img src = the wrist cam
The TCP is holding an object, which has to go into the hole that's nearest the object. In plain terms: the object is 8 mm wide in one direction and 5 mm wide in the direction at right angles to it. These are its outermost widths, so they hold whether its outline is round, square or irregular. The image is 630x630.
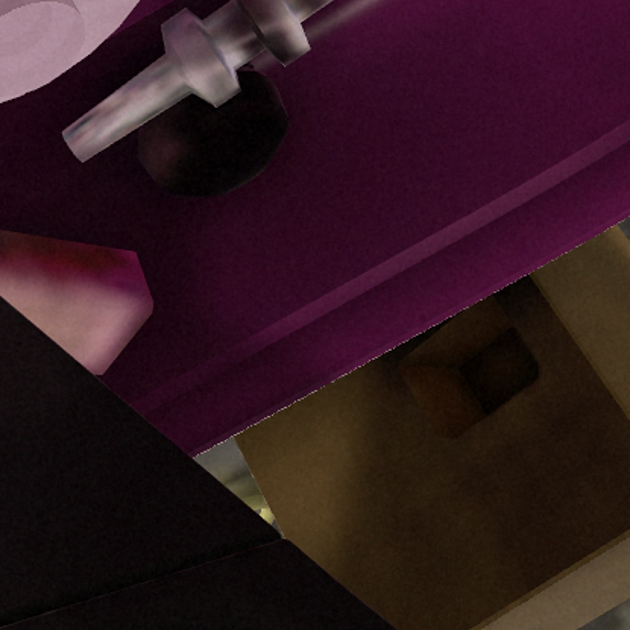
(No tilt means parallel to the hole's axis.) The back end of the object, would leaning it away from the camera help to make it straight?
No
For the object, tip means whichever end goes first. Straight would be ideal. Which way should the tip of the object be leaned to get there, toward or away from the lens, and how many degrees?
Away from the lens, 14°
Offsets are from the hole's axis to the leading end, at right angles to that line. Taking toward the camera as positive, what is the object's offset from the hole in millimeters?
2 mm
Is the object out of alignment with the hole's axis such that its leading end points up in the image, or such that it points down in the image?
Down
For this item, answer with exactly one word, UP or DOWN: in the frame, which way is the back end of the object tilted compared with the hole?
UP
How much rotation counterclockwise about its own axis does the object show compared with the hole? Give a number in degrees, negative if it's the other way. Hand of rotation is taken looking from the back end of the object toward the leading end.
1
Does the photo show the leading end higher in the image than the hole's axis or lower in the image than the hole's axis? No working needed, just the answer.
Higher
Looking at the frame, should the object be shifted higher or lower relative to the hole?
Lower
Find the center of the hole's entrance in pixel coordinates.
(466, 368)
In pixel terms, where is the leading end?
(117, 316)
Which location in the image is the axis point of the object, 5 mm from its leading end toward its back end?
(54, 307)
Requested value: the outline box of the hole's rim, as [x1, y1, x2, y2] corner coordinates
[395, 289, 545, 447]
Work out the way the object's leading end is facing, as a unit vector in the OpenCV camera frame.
[0.86, 0.14, 0.49]
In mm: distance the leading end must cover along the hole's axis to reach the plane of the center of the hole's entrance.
51 mm
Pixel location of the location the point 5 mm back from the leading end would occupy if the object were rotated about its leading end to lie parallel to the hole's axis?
(64, 311)
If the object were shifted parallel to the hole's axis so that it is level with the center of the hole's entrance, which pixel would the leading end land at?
(490, 346)
